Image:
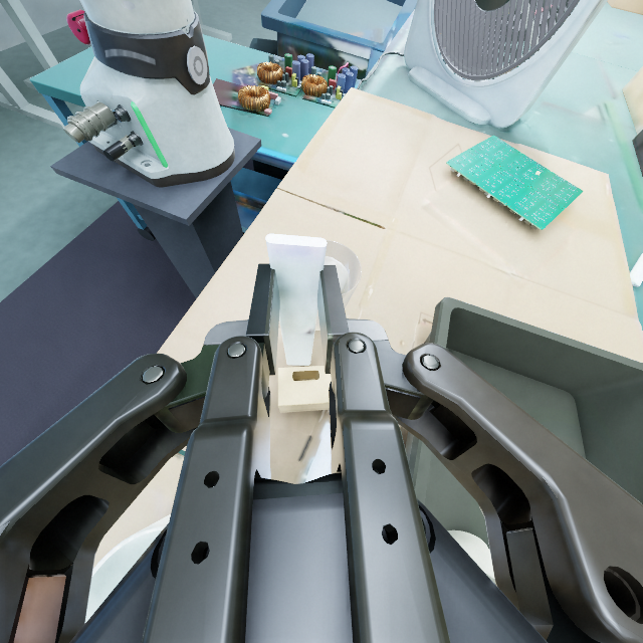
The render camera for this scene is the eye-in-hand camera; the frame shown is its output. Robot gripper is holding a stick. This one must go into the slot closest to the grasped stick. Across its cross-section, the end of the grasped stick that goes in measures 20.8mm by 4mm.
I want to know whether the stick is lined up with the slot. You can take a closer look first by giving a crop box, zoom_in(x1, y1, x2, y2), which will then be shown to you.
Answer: zoom_in(240, 310, 350, 420)
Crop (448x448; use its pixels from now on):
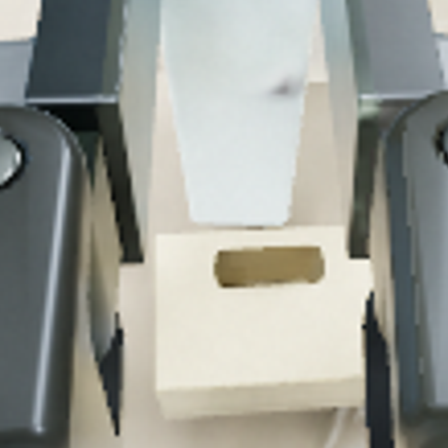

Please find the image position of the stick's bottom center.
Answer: [239, 215]

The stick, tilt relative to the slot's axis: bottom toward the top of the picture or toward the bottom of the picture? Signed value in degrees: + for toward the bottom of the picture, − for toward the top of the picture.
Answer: -0.8

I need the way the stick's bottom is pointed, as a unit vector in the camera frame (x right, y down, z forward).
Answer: [-0.09, 0.42, 0.90]

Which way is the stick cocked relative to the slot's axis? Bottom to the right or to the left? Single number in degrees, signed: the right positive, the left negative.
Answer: 0.8

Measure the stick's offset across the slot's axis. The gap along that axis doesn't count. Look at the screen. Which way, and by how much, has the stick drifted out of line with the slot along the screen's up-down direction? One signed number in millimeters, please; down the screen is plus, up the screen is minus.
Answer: -4 mm

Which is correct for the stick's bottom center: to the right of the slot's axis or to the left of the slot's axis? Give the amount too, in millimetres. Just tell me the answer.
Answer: left, 8 mm

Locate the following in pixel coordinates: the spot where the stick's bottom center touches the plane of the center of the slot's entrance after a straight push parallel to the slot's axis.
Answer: [237, 249]

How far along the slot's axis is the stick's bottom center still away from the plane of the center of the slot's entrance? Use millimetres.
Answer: Can't tell exactly from nearly end-on: about 10 to 36 mm. A look from the side would help.

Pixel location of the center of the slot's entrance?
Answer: [269, 266]

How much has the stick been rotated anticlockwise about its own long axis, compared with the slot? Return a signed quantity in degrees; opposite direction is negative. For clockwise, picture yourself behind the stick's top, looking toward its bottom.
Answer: -3.1
